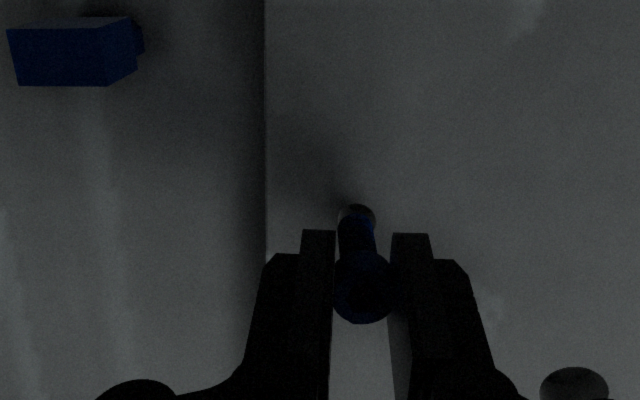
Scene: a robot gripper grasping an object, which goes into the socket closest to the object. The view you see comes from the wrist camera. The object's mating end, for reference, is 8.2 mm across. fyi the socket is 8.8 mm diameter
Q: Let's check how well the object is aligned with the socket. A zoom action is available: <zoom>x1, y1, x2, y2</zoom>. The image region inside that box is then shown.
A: <zoom>290, 180, 430, 320</zoom>
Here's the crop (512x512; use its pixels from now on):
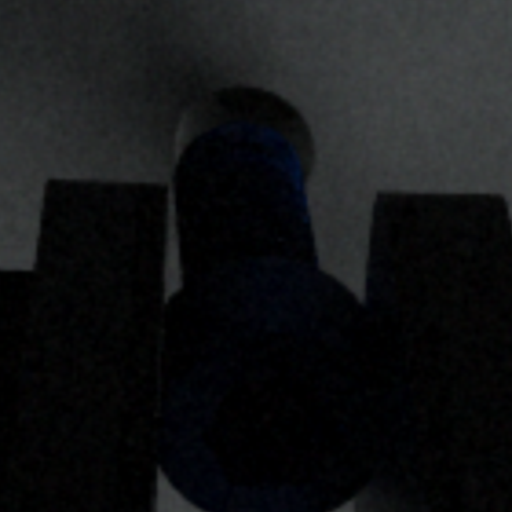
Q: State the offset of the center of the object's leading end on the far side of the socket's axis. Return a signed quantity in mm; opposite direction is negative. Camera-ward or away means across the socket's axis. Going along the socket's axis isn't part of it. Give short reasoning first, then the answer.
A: Leading end at (237, 176), socket at (244, 150)
Gap along the axis ≈ 4.7 mm
Pushed straight in, it lands at (244, 144)
Its miss has a component of 5.6 px to the near side
Scale that way ≈ 13.54 px/mm
Offset = 5.6 / 13.54 = 0.4 mm
Answer: -0.4
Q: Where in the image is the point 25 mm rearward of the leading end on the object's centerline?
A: (267, 399)
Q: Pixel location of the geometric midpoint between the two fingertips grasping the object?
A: (268, 398)
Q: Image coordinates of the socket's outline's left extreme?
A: (177, 134)
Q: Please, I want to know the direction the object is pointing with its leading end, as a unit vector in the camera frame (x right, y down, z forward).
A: [-0.02, -0.45, 0.89]
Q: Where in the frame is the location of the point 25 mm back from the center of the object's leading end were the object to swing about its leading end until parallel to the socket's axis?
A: (188, 382)
